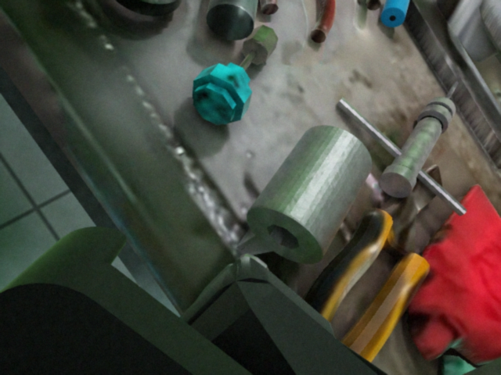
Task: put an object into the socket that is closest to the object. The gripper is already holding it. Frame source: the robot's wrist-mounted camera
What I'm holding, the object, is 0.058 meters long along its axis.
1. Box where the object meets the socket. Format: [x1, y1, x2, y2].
[220, 180, 330, 290]
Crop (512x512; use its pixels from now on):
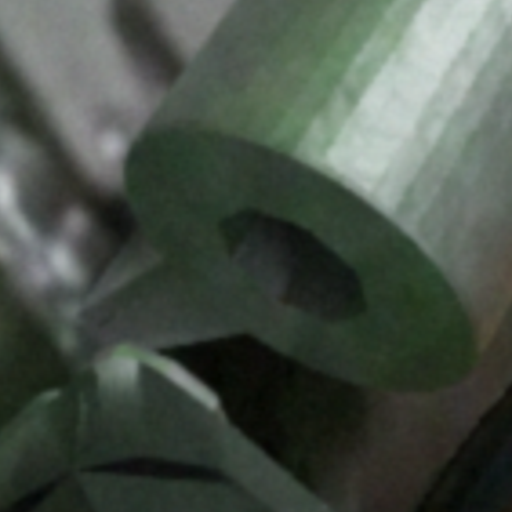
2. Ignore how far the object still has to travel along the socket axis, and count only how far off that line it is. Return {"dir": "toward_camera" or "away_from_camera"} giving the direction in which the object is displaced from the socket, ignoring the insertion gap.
{"dir": "toward_camera"}
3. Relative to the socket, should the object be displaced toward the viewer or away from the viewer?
Away from the viewer
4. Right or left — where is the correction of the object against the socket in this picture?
Right
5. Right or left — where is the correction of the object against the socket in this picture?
Right
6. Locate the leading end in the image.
(168, 385)
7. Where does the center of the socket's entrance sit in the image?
(292, 266)
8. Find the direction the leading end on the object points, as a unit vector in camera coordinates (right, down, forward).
[0.52, -0.71, 0.47]
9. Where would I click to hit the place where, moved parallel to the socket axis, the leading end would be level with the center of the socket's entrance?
(272, 226)
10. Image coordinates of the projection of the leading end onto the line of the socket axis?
(191, 424)
